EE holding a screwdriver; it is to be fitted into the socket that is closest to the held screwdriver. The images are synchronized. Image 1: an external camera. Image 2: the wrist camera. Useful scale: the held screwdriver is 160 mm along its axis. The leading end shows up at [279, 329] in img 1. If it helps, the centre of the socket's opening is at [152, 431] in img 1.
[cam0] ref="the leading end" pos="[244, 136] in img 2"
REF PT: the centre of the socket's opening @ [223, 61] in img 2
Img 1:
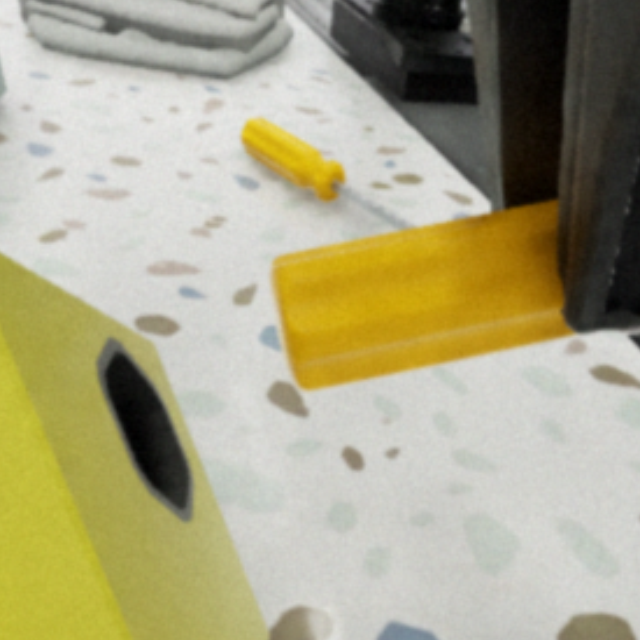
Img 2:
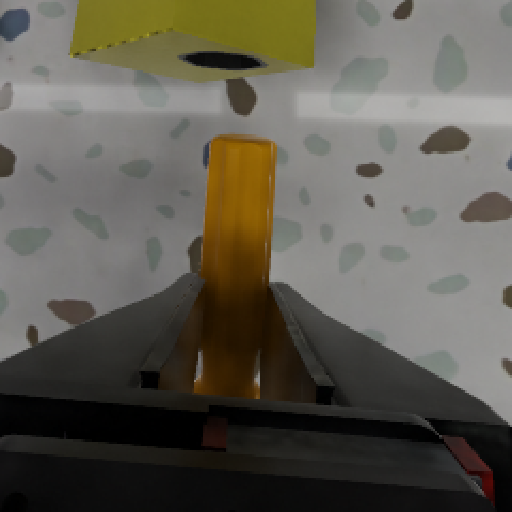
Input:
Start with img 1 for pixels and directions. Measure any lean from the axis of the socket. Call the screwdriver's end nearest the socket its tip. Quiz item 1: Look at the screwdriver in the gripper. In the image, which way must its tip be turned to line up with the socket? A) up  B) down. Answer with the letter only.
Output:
B
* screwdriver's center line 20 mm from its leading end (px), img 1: [422, 299]
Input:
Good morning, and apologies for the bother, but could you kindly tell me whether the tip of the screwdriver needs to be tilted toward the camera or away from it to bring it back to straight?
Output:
Away
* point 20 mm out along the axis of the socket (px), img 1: [293, 376]
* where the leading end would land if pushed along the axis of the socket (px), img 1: [140, 384]
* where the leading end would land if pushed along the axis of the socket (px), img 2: [249, 61]
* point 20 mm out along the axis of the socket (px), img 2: [217, 134]
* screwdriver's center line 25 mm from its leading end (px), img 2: [237, 234]
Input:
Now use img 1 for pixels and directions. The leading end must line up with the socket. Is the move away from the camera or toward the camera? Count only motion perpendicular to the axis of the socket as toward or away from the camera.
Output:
toward
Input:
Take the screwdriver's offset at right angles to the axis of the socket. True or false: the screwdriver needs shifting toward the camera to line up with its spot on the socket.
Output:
True
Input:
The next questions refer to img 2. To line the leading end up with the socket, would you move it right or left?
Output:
left
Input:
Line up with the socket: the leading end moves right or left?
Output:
left
